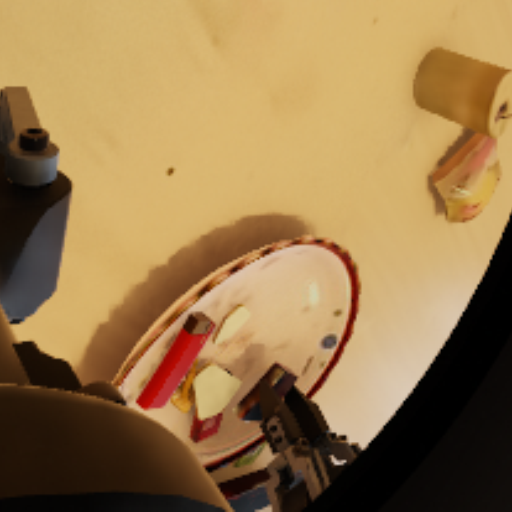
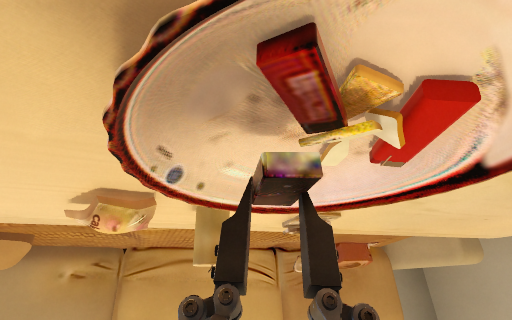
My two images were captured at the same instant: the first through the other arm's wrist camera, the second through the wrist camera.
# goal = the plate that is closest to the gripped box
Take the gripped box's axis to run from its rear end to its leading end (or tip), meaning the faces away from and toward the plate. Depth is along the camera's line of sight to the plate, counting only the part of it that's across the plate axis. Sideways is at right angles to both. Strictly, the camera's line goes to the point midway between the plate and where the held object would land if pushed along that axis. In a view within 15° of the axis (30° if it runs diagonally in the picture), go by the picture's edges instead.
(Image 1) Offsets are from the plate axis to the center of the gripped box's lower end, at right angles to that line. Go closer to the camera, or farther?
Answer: Closer.
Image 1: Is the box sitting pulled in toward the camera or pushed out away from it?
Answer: Pushed out away from the camera, 30.8 mm.
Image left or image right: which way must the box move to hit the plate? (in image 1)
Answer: Image left
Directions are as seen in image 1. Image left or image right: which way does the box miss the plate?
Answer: Image right
